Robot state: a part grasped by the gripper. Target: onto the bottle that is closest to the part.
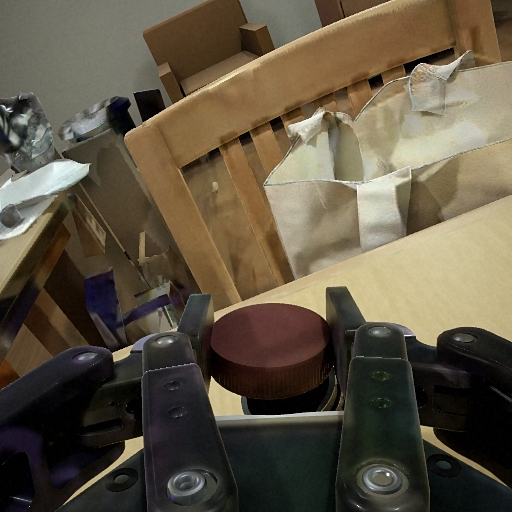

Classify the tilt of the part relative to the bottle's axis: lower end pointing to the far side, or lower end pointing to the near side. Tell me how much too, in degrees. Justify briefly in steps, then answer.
Lower end at (270, 358)
10 mm back along its center line: (269, 332)
If it were straight, that would be at (259, 338)
The difference has a component of 1.5 px to the far side
At about 1.96 px/mm, that's 1.5 / 1.96 = 0.8 mm
Its back end leans asin(0.8 / 10) = 5° that way, so its lower end points to the near side
=> Near side, 5 deg
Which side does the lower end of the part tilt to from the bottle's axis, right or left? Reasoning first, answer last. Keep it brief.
Lower end at (270, 358)
10 mm back along its center line: (269, 332)
If it were straight, that would be at (259, 338)
The difference has a component of 11.3 px right
At about 3.09 px/mm, that's 11.3 / 3.09 = 3.7 mm
Its back end leans asin(3.7 / 10) = 22° that way, so its lower end points left
=> Left
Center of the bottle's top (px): (286, 386)
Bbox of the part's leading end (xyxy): [208, 326, 333, 399]
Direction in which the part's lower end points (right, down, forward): [0.05, 0.93, 0.37]
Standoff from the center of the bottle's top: 14.5 mm
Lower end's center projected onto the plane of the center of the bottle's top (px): (285, 386)
